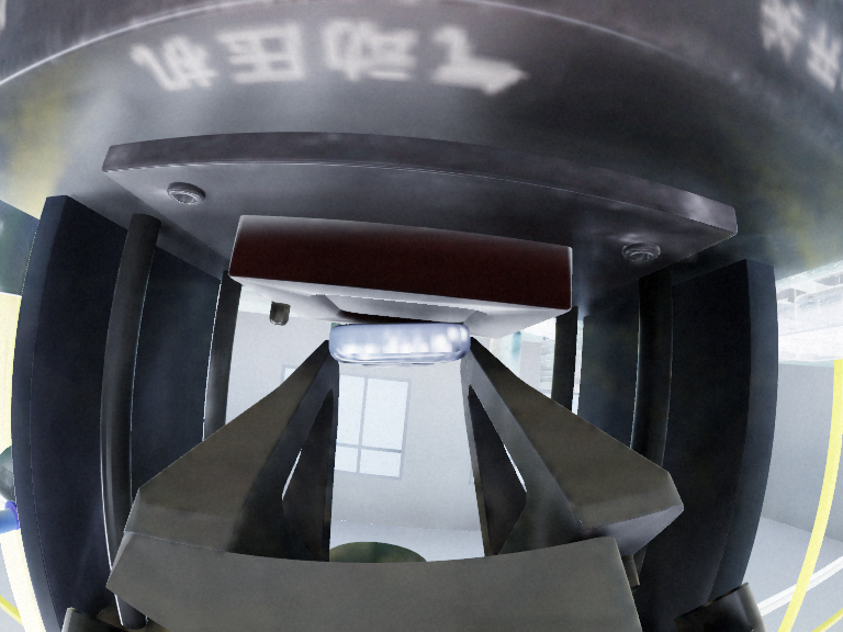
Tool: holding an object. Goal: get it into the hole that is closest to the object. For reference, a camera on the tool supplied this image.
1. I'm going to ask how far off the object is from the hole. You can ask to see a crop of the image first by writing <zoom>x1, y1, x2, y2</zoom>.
<zoom>270, 180, 590, 500</zoom>
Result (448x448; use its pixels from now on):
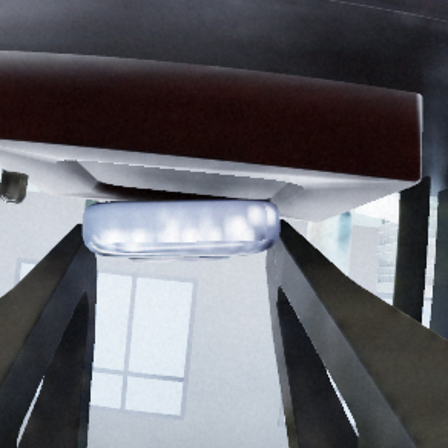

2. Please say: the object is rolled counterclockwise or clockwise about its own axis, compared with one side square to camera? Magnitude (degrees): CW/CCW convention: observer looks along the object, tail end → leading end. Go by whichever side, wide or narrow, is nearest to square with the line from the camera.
2° clockwise

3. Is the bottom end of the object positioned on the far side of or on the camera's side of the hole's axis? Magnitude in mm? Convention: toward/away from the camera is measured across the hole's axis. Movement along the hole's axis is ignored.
Unclear from this view: probably between 3 mm to the camera's side and 8 mm to the far side. I'd look again from closer, or from another side.

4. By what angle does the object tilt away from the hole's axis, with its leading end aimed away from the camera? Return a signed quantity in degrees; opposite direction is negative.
-1

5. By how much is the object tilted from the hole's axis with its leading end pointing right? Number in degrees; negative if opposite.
-7

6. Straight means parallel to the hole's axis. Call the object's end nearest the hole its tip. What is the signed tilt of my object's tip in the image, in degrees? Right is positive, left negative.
-7°

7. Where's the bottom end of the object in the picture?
[179, 209]

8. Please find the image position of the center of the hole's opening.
[181, 190]

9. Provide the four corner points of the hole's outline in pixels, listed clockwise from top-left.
[45, 156], [313, 184], [271, 213], [95, 195]

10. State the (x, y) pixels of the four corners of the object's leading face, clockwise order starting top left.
[76, 200], [286, 196], [249, 215], [103, 217]

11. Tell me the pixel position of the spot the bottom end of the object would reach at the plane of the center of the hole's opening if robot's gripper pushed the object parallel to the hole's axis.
[180, 191]

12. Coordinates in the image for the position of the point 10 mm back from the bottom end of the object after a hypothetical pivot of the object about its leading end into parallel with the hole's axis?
[174, 254]
